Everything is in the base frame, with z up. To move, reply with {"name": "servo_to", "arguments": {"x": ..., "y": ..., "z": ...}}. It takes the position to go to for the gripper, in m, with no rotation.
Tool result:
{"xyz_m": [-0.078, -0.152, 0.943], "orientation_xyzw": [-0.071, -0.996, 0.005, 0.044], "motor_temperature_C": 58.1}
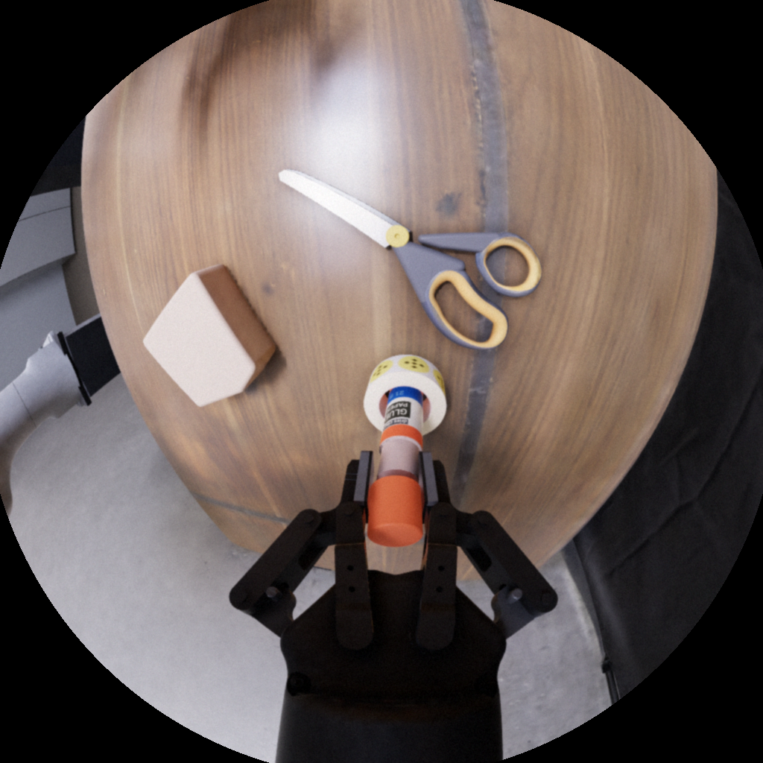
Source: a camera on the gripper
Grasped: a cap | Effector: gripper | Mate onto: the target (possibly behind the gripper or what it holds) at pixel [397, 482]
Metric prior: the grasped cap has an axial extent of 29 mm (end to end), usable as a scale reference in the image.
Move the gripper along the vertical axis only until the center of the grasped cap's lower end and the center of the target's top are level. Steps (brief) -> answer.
Now at [-0.078, -0.152, 0.943]
Move by [0.000, 0.000, -0.007]
x: -0.078 + 0.000 = -0.078
y: -0.152 + 0.000 = -0.152
z: 0.943 - 0.007 = 0.936
So: {"name": "servo_to", "arguments": {"x": -0.078, "y": -0.152, "z": 0.936}}
